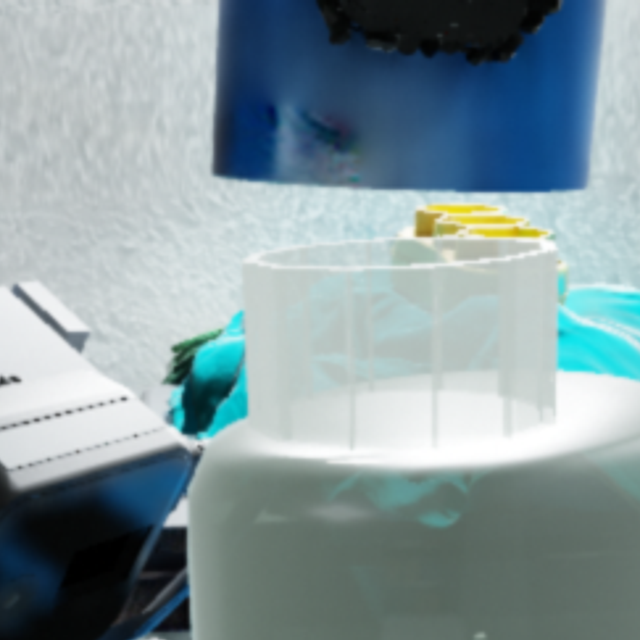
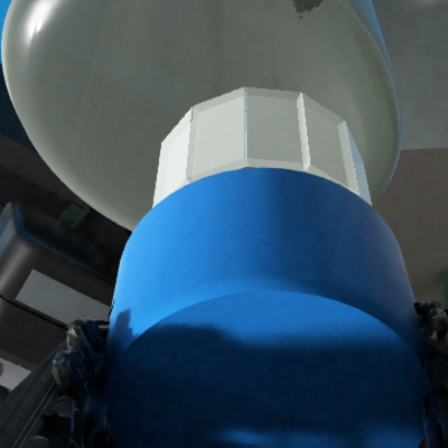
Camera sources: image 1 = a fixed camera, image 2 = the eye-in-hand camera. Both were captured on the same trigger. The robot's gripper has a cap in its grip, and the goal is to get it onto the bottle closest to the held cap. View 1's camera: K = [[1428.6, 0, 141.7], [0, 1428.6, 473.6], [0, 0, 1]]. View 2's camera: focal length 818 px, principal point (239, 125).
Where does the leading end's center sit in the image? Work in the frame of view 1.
(395, 179)

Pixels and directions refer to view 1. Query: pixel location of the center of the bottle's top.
(397, 251)

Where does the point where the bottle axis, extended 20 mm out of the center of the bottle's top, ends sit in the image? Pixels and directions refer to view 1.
(394, 51)

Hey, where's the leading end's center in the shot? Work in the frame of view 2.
(261, 289)

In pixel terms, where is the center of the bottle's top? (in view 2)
(262, 251)

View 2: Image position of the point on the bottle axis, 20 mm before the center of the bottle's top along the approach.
(265, 365)

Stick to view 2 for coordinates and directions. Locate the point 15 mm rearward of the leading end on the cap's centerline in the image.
(265, 373)

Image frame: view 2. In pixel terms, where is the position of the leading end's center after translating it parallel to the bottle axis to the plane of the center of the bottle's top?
(260, 251)

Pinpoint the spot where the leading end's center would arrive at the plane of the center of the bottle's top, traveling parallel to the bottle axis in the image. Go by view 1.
(396, 251)

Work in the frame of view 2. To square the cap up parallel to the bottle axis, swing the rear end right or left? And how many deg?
1° left

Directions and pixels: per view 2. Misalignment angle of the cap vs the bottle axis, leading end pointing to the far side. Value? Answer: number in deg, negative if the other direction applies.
5

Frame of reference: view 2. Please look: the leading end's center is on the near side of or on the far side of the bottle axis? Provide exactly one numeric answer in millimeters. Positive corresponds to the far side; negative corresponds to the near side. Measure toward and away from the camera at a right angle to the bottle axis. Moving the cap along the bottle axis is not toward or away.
0.1

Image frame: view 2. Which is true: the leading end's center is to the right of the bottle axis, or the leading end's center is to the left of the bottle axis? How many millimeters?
0.2 mm left

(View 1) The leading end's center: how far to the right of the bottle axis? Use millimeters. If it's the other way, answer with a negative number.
-0.1

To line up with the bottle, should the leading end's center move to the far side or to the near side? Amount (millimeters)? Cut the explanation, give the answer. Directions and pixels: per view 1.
0.2 mm to the near side
